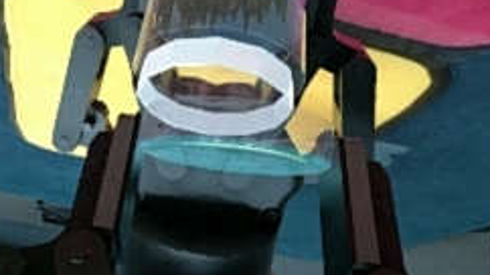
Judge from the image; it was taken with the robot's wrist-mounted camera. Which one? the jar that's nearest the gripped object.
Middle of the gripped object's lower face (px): [235, 120]
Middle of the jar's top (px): [212, 104]
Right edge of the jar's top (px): [291, 112]
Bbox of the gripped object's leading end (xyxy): [143, 95, 333, 139]
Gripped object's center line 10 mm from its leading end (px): [232, 153]
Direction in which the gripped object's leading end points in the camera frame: [0.13, -0.97, 0.20]
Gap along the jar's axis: 7.1 mm
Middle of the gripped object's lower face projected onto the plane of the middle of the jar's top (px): [237, 99]
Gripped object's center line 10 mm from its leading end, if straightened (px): [232, 151]
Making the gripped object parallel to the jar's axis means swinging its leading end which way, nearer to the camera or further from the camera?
Further
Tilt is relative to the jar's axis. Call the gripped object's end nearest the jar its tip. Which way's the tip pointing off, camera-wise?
Toward the camera.
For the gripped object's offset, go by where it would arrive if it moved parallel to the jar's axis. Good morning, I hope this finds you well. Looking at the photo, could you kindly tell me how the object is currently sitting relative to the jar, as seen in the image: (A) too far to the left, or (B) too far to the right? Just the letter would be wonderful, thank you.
B
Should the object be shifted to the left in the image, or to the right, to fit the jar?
It should be shifted to the left.
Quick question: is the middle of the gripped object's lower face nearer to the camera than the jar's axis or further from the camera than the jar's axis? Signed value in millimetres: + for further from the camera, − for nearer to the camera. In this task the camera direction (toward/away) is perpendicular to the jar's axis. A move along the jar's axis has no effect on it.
-4.6
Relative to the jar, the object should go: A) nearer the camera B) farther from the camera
B
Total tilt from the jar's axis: 14°
